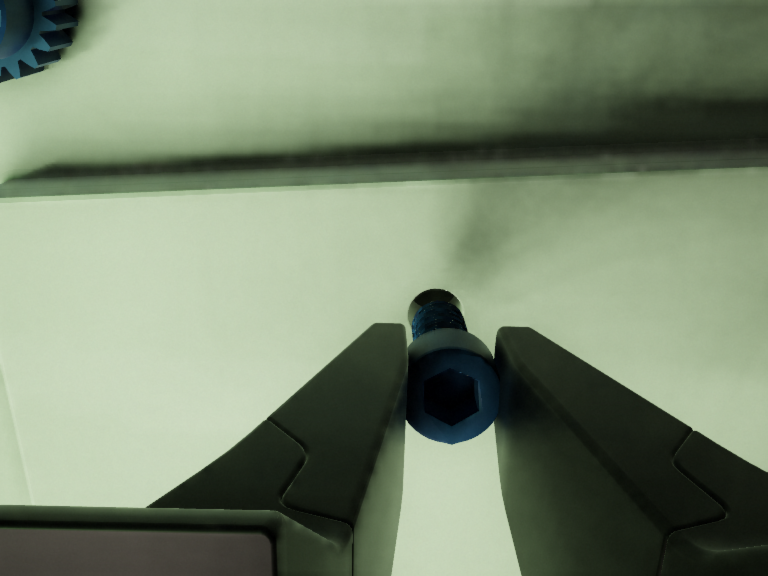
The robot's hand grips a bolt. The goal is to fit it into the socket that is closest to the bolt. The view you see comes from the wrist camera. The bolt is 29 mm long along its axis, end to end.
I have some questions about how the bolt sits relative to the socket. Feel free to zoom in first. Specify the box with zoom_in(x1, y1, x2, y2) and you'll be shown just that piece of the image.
zoom_in(330, 210, 560, 440)
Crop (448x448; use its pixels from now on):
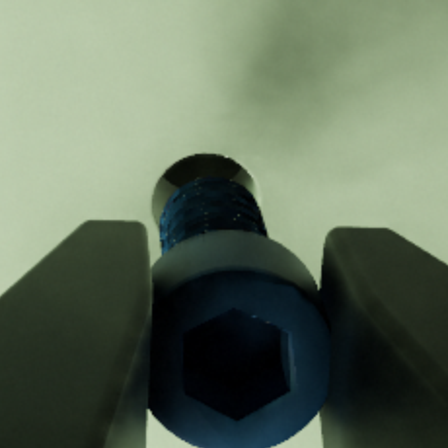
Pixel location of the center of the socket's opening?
[206, 204]
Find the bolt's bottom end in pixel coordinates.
[210, 223]
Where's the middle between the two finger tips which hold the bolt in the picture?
[214, 301]
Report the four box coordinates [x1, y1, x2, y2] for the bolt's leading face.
[158, 173, 263, 272]
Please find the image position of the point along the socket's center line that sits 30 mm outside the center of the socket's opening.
[226, 371]
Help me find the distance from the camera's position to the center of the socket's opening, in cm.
14.1 cm
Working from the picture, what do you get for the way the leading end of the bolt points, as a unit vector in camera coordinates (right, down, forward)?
[0.01, -0.27, 0.96]
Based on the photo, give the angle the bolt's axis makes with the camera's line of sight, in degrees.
18
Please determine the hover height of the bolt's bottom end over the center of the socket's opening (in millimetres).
10
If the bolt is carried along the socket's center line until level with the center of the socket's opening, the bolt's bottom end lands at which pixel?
[205, 177]
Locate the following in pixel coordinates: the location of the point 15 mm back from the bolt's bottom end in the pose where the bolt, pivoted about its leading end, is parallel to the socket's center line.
[221, 307]
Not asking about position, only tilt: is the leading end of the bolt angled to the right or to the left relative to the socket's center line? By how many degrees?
1° left
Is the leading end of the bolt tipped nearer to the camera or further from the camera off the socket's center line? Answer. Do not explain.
further
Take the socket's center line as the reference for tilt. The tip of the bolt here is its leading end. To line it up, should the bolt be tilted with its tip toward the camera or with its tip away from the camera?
Tilt it 5° with its tip toward the camera.
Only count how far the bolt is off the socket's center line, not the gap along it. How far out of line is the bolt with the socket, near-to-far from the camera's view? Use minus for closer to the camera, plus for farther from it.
-2 mm
